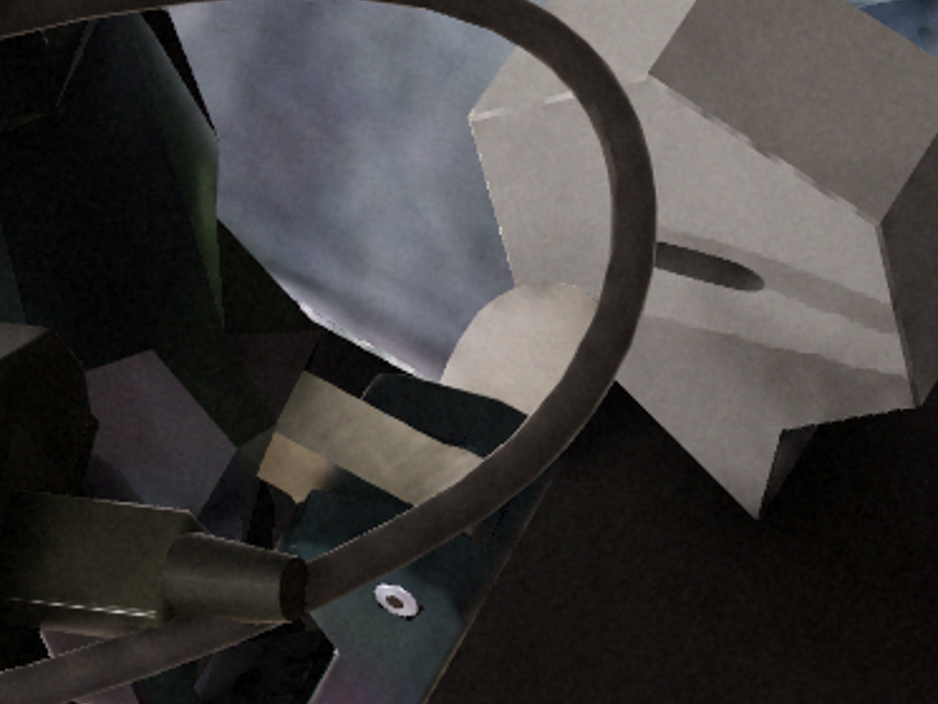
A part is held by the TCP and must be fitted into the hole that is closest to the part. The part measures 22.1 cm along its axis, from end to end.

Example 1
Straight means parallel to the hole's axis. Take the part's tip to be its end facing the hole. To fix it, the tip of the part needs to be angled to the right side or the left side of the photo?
It needs to be angled to the right side.
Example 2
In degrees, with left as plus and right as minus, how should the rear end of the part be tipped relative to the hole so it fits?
+6°
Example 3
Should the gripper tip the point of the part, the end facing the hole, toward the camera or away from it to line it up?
Away from it
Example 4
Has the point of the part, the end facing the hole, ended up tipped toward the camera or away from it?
Toward the camera
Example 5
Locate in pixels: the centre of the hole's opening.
(692, 264)
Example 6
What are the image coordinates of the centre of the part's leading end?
(567, 286)
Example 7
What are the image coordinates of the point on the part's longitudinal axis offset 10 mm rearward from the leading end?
(537, 346)
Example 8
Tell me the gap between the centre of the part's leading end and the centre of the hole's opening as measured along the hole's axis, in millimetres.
12.4
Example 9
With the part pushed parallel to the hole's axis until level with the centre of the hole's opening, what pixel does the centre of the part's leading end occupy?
(611, 220)
